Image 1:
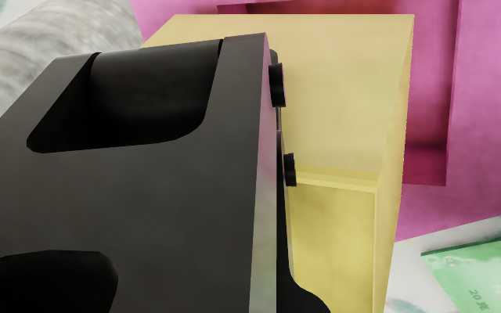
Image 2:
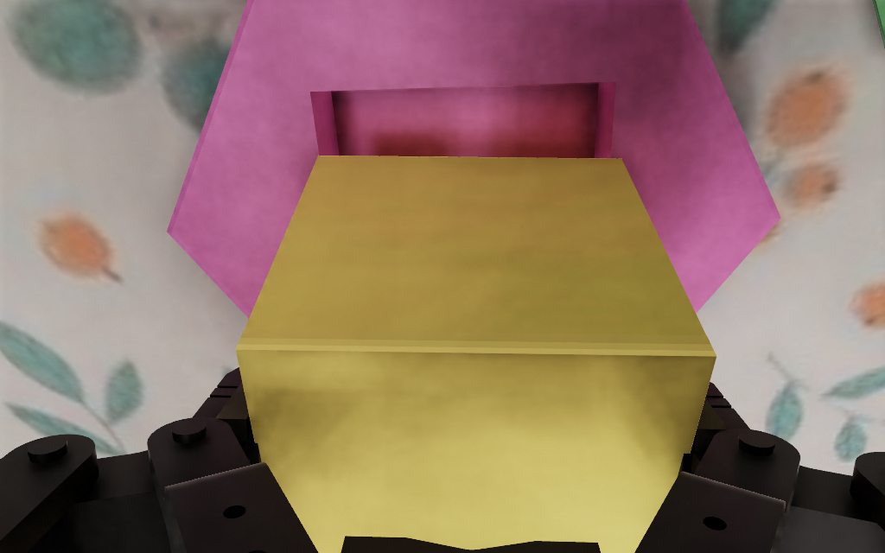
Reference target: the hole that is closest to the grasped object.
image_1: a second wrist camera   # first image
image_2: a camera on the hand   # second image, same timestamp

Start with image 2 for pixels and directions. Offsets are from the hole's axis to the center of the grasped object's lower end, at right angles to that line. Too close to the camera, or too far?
Too far.

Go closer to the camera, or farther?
Closer.

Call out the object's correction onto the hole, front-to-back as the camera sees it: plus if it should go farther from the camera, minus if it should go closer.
-12.7 mm

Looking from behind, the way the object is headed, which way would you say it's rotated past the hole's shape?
Clockwise.

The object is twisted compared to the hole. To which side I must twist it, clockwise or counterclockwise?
Counterclockwise

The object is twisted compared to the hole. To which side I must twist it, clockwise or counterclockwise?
Counterclockwise
